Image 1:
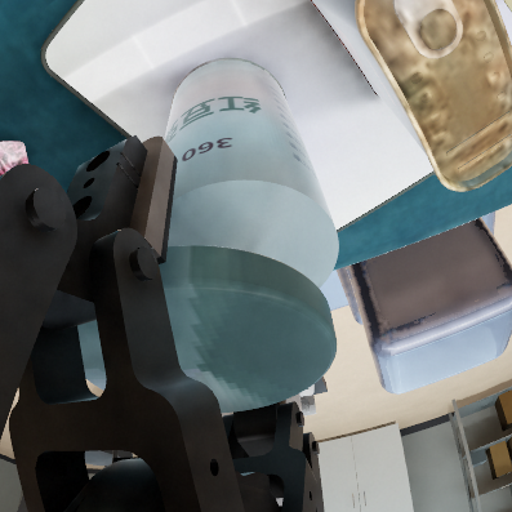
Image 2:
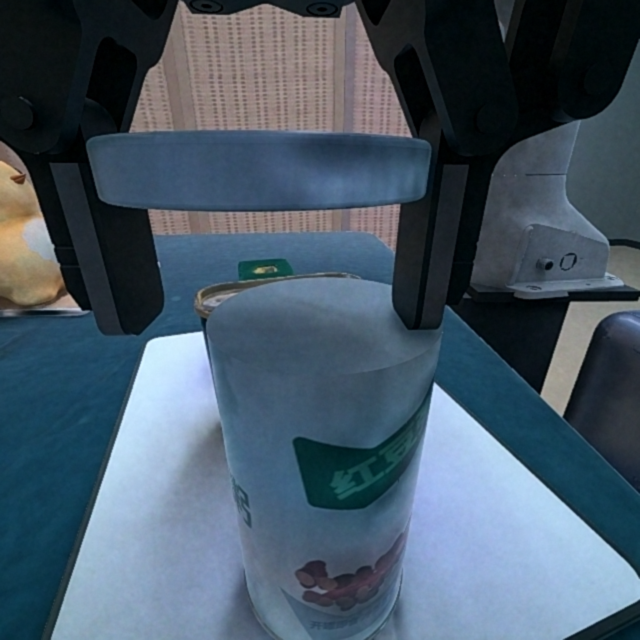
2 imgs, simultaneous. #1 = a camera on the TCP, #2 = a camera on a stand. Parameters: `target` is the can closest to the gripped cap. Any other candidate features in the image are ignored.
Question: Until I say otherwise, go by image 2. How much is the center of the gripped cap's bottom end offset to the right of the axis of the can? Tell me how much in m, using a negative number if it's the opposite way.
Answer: -0.012
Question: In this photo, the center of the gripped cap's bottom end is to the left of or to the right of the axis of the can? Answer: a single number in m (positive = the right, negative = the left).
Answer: -0.012
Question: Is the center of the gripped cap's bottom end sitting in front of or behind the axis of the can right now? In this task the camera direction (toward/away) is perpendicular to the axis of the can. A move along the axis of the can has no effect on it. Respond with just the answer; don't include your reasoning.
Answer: In front
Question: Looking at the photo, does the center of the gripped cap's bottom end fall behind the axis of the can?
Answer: No
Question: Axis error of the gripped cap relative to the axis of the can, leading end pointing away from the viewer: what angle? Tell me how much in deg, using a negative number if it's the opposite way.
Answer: 0.3
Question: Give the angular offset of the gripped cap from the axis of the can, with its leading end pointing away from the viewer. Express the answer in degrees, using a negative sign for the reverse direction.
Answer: 0.3
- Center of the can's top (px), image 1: [240, 262]
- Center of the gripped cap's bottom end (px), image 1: [199, 335]
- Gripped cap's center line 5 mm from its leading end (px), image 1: [199, 352]
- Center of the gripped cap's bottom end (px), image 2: [271, 193]
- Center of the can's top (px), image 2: [324, 311]
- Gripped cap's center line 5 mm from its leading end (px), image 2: [270, 169]
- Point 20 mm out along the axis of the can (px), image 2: [323, 240]
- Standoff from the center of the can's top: 0.032 m
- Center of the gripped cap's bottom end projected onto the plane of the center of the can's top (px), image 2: [280, 323]
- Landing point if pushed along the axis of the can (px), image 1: [202, 246]
